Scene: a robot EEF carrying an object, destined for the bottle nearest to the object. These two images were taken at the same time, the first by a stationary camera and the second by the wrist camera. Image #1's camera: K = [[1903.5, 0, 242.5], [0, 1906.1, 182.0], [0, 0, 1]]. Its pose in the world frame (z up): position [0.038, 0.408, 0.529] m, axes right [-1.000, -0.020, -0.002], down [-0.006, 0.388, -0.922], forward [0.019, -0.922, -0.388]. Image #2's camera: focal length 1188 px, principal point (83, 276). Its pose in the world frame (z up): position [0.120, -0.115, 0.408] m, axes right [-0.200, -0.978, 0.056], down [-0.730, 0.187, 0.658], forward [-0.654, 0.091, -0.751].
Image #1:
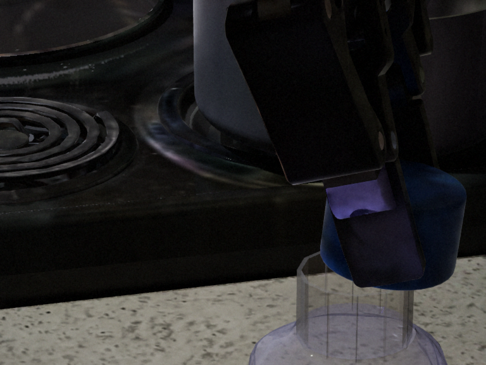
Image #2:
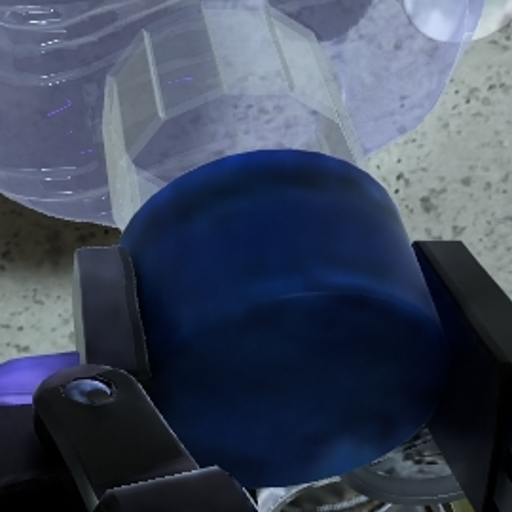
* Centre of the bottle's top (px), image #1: (355, 270)
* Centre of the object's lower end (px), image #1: (386, 262)
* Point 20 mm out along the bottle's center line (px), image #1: (356, 211)
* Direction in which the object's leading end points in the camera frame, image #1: [-0.10, 0.92, 0.39]
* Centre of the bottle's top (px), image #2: (239, 193)
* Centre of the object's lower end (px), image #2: (255, 254)
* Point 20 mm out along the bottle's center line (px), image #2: (263, 287)
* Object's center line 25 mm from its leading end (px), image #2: (288, 392)
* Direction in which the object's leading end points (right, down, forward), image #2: [-0.08, -0.73, 0.68]
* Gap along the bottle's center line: 2.6 mm
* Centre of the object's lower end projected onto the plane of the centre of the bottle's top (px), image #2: (252, 243)
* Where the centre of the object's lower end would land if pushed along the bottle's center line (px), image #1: (386, 269)

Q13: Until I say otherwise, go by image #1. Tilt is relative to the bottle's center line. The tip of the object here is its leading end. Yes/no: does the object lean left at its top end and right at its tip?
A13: no

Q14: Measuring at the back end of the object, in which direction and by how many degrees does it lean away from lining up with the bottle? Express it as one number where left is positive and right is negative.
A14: -6°

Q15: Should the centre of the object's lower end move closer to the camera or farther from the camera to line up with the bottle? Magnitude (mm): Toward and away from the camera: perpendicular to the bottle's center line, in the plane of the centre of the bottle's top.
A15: Closer, 1.3 mm

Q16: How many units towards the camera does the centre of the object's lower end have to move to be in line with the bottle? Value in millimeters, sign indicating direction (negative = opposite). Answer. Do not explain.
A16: 1.3

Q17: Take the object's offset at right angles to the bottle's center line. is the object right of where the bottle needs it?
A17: yes
